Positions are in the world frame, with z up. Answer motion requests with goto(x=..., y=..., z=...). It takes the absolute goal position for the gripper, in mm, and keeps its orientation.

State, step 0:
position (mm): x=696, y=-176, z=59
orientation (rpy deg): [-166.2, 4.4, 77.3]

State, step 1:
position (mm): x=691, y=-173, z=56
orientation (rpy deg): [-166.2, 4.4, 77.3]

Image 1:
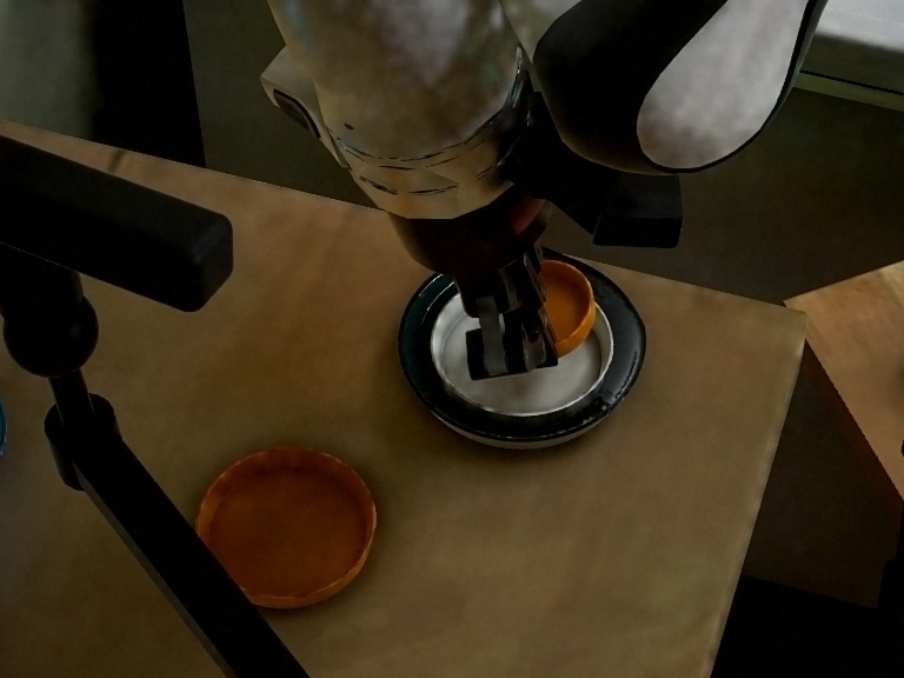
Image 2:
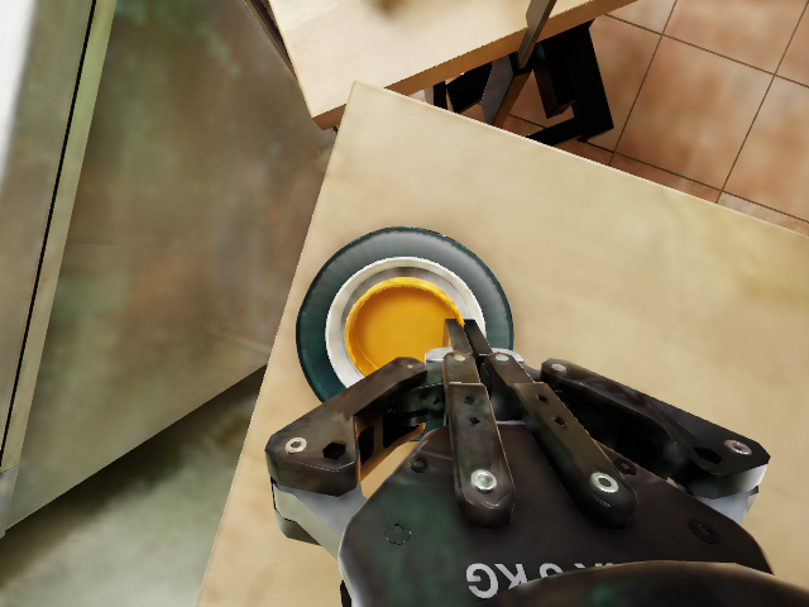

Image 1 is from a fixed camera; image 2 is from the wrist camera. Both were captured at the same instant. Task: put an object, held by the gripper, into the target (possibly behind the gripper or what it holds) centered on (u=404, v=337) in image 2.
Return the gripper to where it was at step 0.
goto(x=696, y=-176, z=59)
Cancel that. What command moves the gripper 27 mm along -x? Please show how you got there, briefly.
Now at x=691, y=-173, z=56
Move by x=-27, y=0, z=0
x: 691 - 27 = 664
y: -173 + 0 = -173
z: 56 + 0 = 56
So: goto(x=664, y=-173, z=56)
